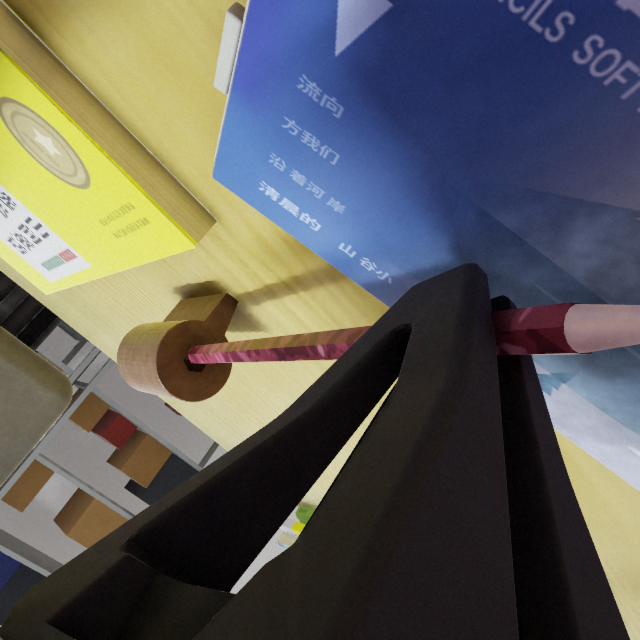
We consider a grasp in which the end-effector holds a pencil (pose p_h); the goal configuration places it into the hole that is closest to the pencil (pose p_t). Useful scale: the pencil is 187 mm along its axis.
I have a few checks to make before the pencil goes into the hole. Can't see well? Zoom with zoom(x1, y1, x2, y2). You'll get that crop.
zoom(150, 320, 250, 420)
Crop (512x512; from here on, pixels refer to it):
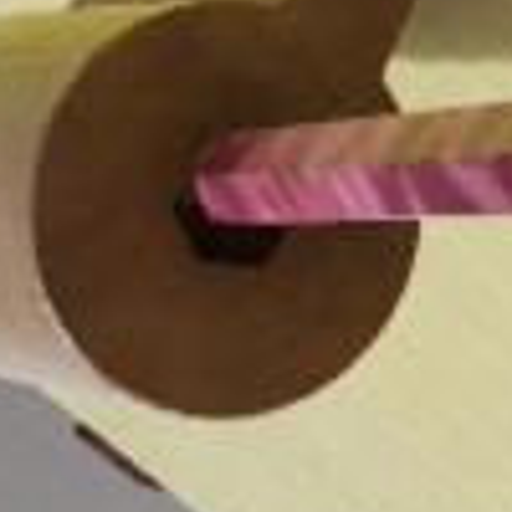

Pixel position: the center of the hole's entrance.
(234, 209)

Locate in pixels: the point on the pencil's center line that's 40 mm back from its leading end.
(428, 165)

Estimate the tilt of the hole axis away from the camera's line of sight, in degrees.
23°

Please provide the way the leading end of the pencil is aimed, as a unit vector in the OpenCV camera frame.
[-0.47, 0.07, 0.88]

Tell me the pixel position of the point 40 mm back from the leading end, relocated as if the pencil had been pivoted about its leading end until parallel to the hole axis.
(499, 193)

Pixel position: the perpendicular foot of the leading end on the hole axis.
(251, 210)

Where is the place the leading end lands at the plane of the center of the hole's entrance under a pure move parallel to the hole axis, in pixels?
(222, 178)

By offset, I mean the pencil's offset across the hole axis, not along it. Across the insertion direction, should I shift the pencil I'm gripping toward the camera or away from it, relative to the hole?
I should shift it away from the camera.

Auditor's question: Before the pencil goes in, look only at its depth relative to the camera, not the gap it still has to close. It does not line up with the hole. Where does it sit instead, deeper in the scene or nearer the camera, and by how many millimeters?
Nearer the camera, 1.2 mm

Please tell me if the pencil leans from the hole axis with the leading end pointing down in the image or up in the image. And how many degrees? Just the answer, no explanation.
down, 2°

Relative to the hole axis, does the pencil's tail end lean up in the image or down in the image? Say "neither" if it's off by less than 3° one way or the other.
neither

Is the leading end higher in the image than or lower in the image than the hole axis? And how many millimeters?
higher, 2.2 mm

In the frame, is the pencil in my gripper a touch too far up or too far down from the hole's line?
up

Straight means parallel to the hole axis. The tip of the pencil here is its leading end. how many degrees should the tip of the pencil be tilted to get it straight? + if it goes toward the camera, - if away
+7°

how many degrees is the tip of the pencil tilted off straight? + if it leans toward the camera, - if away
-7°

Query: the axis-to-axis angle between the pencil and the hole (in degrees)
7°
